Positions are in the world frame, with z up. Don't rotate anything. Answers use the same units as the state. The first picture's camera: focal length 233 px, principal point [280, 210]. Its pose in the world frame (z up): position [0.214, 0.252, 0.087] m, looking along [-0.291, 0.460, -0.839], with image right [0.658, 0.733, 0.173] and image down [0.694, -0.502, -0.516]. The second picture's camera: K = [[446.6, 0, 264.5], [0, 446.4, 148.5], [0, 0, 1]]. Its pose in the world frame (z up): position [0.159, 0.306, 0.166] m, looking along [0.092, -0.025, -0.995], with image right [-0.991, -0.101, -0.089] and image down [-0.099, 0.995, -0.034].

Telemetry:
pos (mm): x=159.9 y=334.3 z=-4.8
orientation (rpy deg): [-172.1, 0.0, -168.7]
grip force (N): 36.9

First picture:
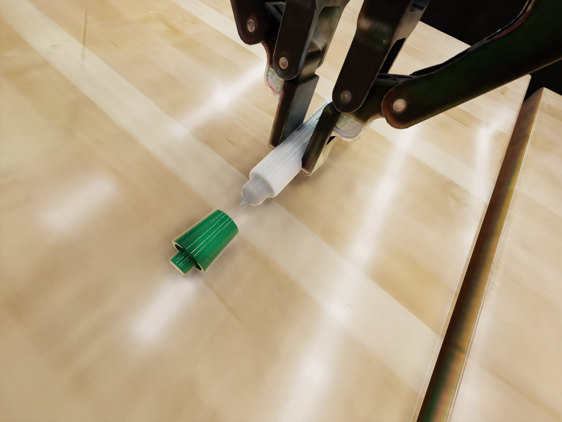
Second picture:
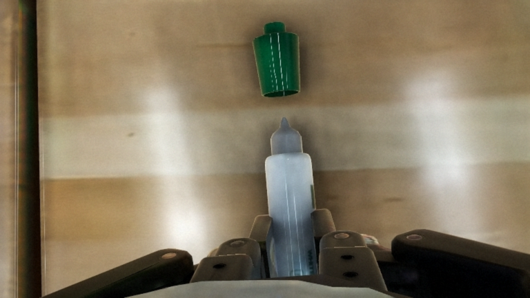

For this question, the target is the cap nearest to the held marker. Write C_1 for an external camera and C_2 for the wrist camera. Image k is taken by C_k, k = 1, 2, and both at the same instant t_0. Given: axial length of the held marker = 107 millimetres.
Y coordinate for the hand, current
334.3 mm
